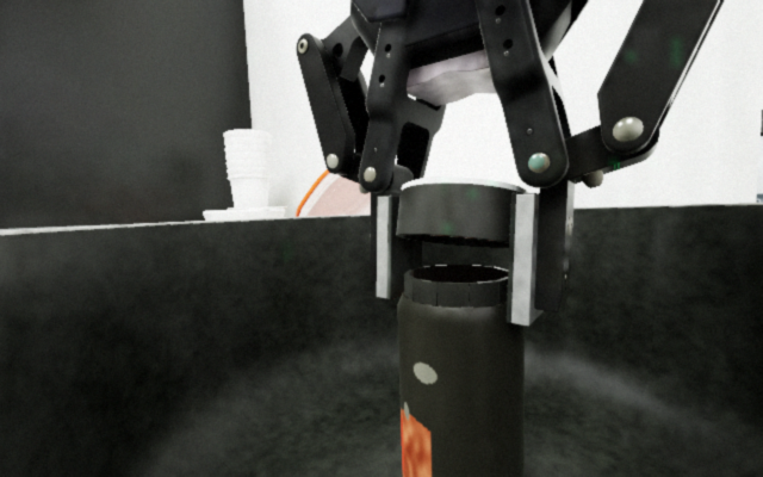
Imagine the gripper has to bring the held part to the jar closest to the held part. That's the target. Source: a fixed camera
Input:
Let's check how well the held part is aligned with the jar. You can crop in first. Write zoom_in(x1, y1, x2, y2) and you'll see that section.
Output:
zoom_in(360, 190, 590, 420)
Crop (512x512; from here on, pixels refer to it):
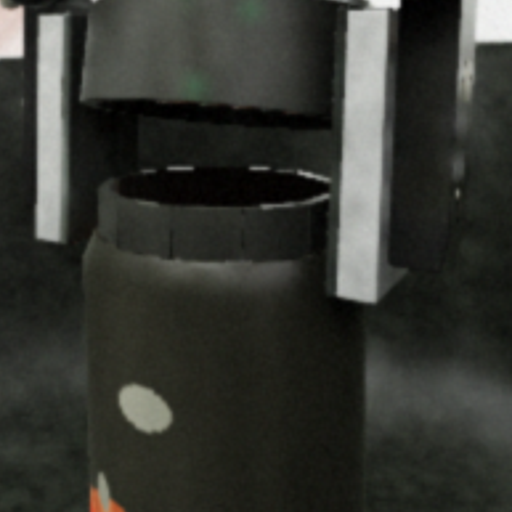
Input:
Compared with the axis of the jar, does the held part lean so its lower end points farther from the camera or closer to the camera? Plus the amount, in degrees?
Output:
closer, 9 deg
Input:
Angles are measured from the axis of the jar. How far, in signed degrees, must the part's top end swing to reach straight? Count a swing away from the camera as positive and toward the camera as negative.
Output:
-9°
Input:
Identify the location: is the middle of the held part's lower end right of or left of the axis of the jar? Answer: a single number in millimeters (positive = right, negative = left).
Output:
0.4
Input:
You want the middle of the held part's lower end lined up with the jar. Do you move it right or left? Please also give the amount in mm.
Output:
left, 0.4 mm
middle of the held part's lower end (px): [218, 116]
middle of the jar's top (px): [217, 184]
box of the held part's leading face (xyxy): [80, 99, 367, 130]
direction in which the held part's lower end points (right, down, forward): [-0.10, 0.99, -0.06]
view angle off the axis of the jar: 80 deg
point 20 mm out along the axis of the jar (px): [214, 51]
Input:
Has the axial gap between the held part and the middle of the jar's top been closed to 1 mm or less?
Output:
no
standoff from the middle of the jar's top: 10.3 mm
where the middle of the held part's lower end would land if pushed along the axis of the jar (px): [219, 184]
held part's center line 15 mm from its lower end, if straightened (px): [216, 15]
